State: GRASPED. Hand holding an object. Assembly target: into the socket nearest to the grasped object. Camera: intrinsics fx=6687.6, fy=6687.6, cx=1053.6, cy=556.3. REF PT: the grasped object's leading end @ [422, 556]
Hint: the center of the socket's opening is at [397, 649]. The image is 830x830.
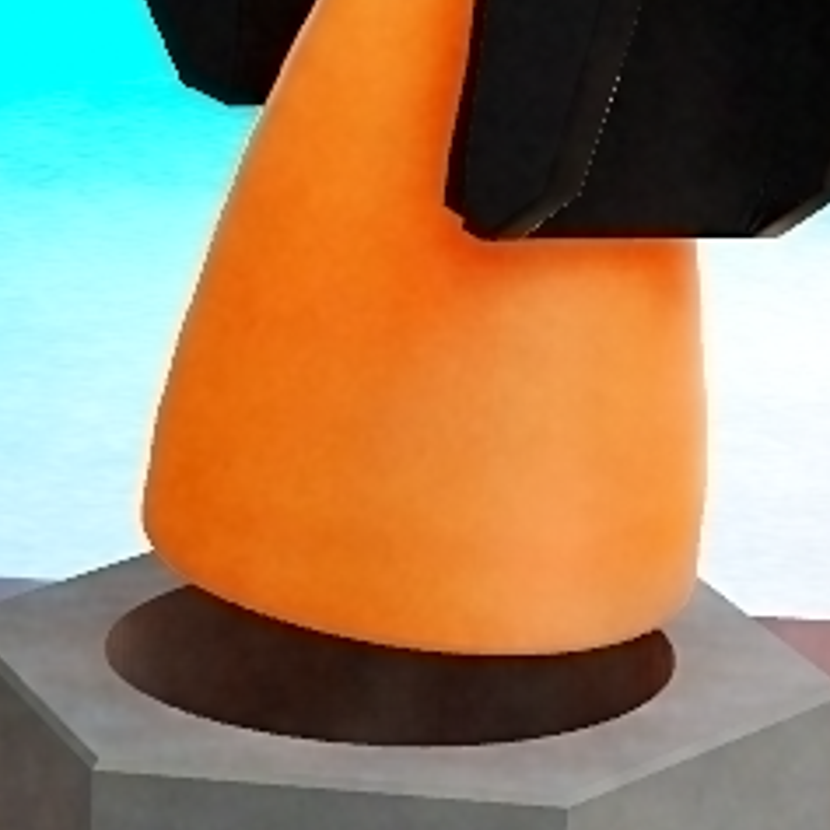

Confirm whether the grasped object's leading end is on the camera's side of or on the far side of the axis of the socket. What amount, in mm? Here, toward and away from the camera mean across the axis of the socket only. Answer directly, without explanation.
0 mm
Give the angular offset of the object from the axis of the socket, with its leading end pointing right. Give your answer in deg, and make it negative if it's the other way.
-5
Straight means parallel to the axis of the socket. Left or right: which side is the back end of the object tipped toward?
Right
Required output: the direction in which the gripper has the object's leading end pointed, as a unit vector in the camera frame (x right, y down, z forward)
[-0.15, 0.93, 0.33]
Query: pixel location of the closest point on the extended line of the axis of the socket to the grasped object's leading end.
[400, 553]
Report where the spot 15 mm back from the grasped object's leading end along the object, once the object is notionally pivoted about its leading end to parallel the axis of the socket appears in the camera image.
[430, 332]
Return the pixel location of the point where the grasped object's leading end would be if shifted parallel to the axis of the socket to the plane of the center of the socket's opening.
[419, 652]
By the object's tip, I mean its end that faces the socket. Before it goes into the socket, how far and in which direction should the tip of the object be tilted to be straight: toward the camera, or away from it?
2° toward the camera
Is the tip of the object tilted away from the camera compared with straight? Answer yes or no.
yes
